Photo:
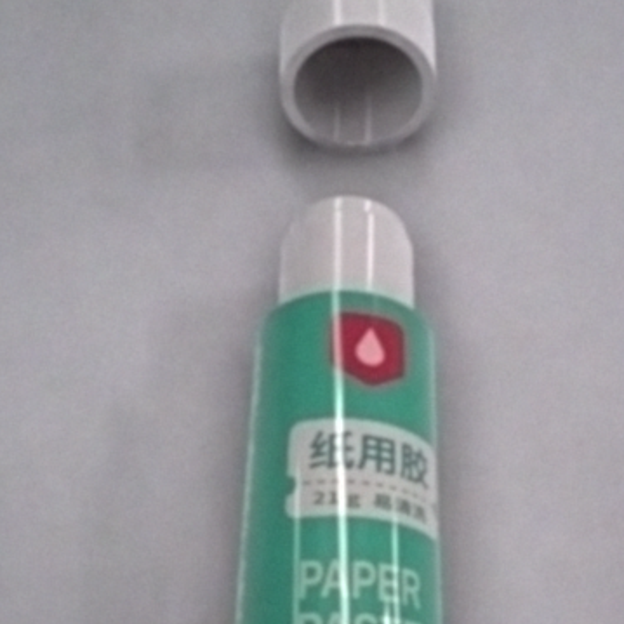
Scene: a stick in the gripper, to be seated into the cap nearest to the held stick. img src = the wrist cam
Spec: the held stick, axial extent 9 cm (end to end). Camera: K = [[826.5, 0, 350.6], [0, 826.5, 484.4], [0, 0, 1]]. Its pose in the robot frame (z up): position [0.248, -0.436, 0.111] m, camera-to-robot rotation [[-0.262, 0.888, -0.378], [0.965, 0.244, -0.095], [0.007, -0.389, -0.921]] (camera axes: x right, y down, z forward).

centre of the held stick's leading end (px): x=347, y=237
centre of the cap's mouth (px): x=358, y=93
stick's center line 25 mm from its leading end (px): x=344, y=379
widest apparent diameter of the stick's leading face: 116 px
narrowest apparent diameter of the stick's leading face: 79 px
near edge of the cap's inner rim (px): x=357, y=36
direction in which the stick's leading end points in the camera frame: [0.02, -0.91, 0.41]
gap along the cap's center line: 26.9 mm
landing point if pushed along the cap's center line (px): x=346, y=106
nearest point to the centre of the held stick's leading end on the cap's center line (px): x=360, y=227
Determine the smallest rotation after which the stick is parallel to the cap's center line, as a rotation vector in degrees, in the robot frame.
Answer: [0, 1, 1]
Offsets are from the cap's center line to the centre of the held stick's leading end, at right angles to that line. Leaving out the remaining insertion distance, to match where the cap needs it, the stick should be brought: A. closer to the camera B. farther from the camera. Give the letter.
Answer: A
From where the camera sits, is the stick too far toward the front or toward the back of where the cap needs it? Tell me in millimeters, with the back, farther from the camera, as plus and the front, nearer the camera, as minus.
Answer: +2.4 mm
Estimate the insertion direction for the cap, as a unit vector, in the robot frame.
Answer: [-0.96, -0.27, 0.00]
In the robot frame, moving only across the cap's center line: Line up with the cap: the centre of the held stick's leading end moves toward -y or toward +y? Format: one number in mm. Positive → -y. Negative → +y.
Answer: -1.8
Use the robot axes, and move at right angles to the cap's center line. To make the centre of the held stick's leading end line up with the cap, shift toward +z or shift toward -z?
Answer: +z
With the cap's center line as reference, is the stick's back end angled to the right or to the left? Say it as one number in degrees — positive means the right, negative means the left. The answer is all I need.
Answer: -1.4
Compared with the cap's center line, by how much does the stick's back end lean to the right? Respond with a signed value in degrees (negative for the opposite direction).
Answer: -1.4
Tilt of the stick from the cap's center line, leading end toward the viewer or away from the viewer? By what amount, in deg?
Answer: 1.4° away
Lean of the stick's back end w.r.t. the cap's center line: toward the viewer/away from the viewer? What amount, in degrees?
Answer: 1.4° toward
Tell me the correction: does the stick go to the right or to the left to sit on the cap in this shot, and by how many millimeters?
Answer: To the right, 1.9 millimeters
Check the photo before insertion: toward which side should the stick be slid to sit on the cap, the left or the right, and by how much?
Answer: The right, 1.9 mm
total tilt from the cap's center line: 2.0°
